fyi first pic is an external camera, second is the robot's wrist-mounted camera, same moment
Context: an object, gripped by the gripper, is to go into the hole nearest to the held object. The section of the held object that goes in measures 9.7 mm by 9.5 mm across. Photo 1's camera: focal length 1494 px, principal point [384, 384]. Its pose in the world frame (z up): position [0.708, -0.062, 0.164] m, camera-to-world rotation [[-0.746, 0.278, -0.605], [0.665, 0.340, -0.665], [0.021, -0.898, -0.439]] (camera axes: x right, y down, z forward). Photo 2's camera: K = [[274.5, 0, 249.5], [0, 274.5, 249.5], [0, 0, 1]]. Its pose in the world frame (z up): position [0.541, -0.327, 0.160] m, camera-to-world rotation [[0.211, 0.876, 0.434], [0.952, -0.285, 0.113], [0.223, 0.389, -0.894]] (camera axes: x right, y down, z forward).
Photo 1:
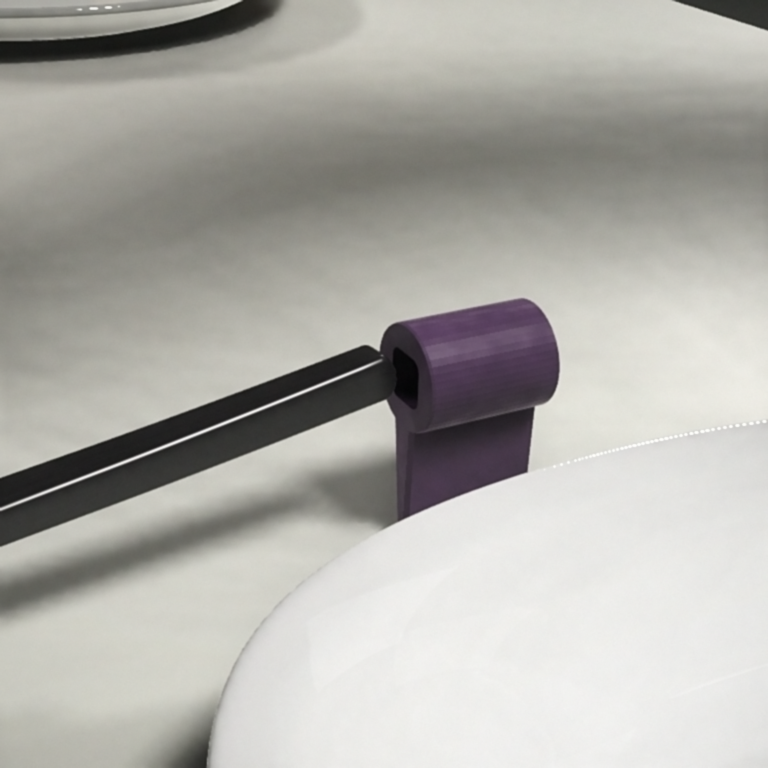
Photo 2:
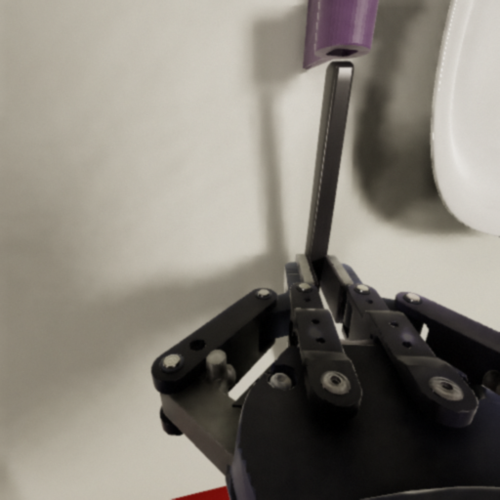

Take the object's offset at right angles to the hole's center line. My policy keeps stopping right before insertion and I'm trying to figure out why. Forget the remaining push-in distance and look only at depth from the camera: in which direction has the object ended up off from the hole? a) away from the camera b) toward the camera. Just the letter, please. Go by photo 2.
b
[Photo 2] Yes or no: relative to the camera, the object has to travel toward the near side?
No
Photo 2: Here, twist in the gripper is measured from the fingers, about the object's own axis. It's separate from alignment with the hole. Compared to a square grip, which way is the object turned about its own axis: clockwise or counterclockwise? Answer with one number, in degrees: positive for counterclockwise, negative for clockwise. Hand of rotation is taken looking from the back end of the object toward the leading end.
-15
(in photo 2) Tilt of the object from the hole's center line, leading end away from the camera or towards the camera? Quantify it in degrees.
8° towards
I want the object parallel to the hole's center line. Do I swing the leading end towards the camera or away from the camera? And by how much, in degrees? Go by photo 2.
8° away
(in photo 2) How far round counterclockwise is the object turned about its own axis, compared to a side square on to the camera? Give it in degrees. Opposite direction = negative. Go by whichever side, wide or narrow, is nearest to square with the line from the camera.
-27
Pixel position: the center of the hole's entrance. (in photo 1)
[405, 378]
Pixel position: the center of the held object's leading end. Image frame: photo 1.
[387, 367]
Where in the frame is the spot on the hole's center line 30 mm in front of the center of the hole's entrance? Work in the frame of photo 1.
[265, 408]
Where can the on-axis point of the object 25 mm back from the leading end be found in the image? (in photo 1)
[274, 410]
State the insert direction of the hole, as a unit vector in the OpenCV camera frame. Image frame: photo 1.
[0.88, -0.19, 0.43]
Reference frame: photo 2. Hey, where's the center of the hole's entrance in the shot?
[341, 52]
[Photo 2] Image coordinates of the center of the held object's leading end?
[341, 61]
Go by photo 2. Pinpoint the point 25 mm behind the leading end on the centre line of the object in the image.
[331, 127]
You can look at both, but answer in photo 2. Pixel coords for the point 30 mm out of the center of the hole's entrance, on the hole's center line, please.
[331, 131]
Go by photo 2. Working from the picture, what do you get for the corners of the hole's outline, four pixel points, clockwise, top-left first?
[323, 54], [336, 48], [360, 50], [346, 56]
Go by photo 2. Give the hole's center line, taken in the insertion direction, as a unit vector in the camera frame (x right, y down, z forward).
[0.02, -0.92, -0.39]
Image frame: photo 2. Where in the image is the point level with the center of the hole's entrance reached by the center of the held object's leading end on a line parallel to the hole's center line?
[342, 50]
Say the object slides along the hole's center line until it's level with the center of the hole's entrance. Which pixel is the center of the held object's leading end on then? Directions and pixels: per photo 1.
[402, 364]
